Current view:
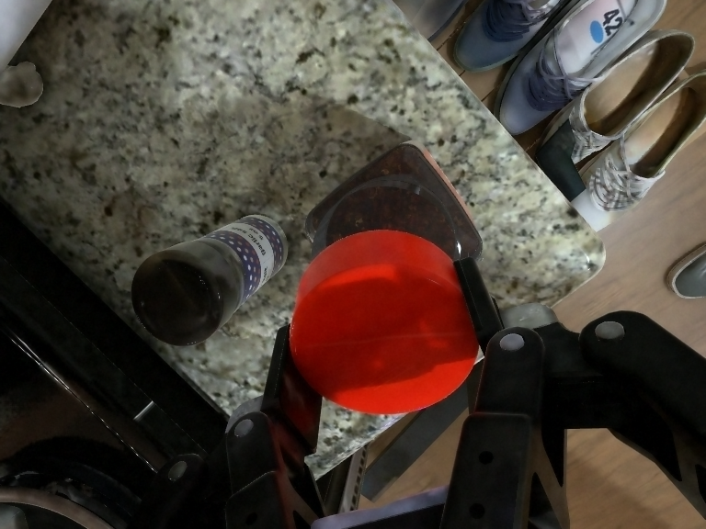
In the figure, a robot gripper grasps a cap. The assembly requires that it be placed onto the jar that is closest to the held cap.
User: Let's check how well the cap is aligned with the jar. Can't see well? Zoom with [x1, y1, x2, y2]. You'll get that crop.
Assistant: [210, 20, 600, 410]
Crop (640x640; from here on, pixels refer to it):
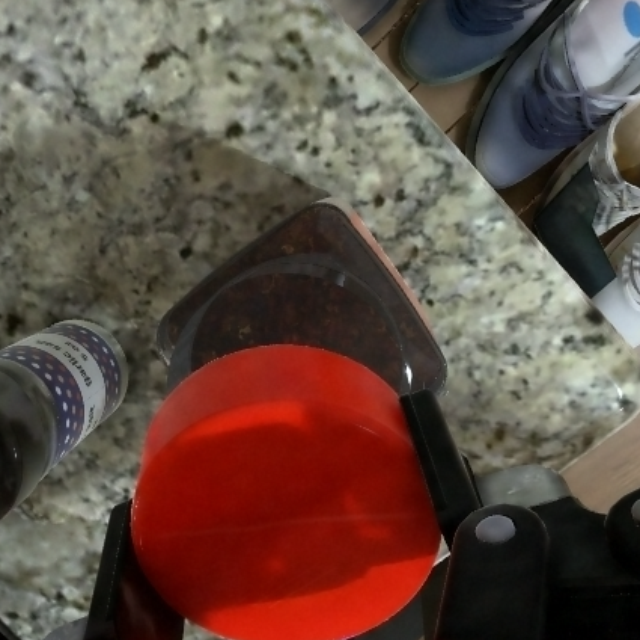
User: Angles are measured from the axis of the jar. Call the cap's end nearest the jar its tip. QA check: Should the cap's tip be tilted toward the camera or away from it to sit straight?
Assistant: The tip should be tilted 11° away from the camera.
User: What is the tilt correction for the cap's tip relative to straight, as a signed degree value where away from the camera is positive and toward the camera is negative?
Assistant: +11°
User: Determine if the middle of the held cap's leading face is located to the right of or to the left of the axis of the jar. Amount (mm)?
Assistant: right, 3.7 mm
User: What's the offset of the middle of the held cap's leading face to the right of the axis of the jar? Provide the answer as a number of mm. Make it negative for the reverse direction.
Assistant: 3.7
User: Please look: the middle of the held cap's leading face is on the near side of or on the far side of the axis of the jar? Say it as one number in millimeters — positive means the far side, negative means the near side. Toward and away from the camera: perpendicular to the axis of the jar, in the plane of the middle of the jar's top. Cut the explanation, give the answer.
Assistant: 12.2
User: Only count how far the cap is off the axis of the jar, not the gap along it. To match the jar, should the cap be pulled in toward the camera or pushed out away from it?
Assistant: Pulled in
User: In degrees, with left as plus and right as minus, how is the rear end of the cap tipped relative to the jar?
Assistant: -10°
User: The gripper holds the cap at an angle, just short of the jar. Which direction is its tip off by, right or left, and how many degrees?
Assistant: Left, 10 degrees
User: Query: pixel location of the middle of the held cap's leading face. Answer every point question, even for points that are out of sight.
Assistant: [281, 468]
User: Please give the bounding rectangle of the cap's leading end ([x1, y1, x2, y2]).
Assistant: [143, 342, 421, 573]
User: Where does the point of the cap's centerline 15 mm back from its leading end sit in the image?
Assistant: [282, 515]
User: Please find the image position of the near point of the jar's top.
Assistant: [321, 277]
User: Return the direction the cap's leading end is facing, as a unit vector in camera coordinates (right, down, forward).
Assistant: [0.03, -0.49, 0.87]
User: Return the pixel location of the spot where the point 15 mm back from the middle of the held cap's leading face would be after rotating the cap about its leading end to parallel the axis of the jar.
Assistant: [273, 497]
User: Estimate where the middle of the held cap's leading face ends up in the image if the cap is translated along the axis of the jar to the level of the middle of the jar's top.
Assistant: [285, 454]
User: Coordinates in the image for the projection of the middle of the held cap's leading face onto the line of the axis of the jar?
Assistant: [280, 407]
